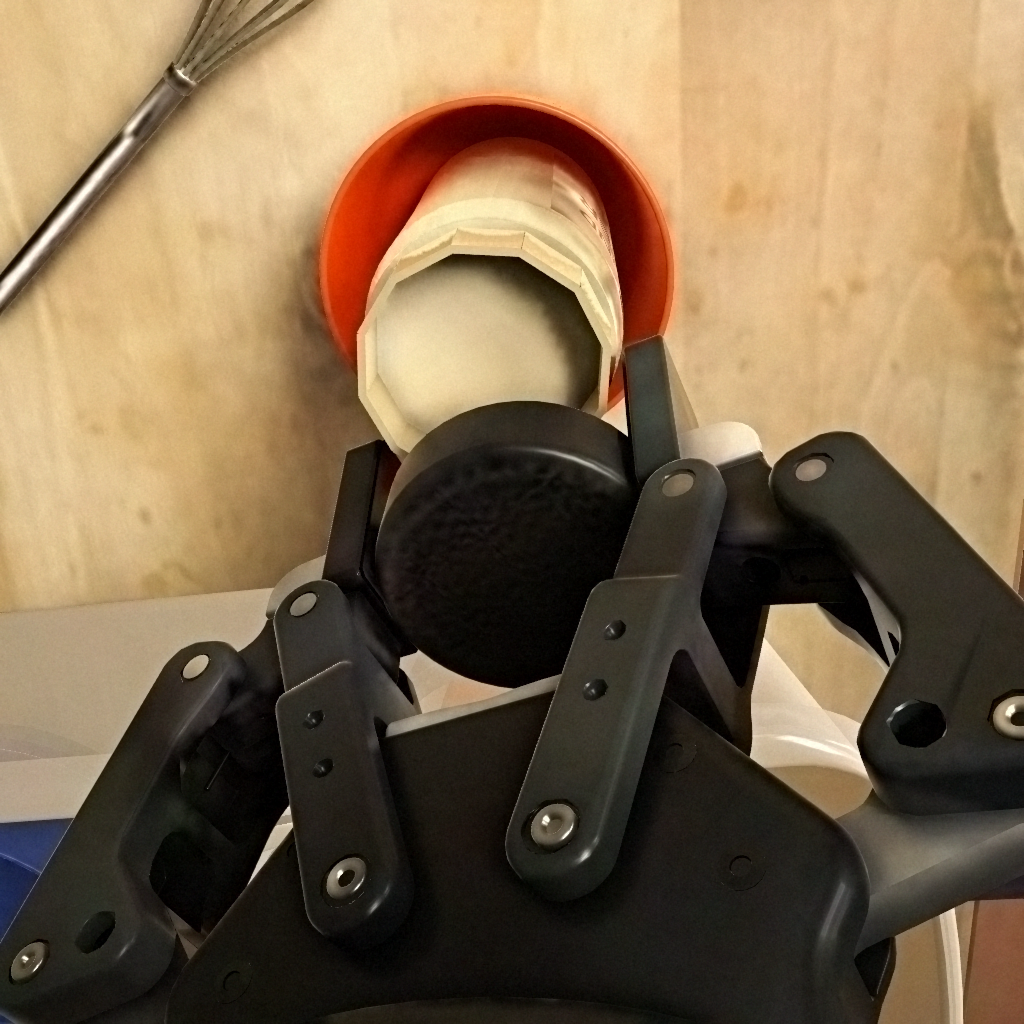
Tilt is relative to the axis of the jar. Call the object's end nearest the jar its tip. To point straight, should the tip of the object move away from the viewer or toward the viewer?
away
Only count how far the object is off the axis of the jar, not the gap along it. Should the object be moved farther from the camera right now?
No
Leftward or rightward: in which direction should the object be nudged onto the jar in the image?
Leftward
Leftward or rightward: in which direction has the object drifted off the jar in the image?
Rightward
